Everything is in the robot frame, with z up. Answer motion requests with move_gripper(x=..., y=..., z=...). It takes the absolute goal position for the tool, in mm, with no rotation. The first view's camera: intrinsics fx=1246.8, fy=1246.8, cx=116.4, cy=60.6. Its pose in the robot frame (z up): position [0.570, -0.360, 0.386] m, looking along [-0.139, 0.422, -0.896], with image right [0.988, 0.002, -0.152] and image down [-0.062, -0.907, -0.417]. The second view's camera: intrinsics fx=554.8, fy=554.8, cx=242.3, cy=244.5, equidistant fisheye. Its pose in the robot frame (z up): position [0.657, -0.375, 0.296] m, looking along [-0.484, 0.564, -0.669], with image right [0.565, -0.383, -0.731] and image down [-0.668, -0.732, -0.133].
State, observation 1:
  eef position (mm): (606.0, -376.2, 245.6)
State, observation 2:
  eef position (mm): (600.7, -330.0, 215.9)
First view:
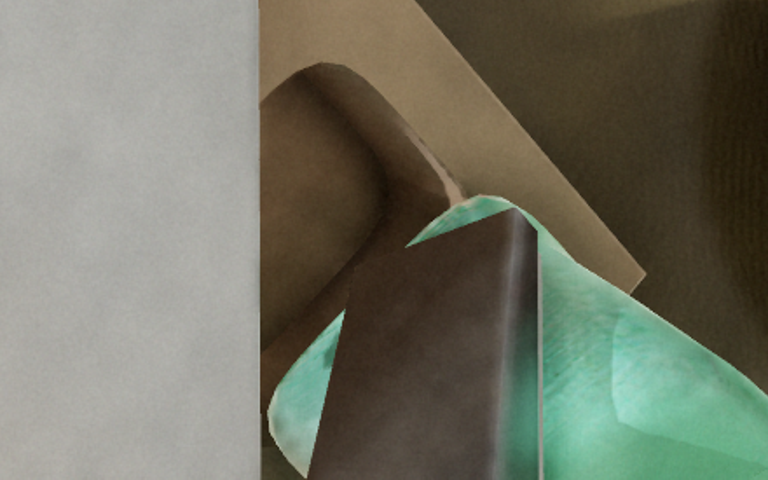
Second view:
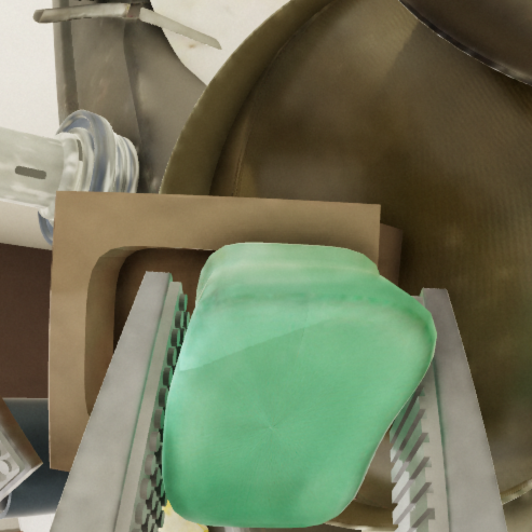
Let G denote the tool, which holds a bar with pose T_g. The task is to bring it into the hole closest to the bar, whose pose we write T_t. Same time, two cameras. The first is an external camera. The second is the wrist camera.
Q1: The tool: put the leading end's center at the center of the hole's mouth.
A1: move_gripper(x=581.6, y=-317.3, z=231.6)
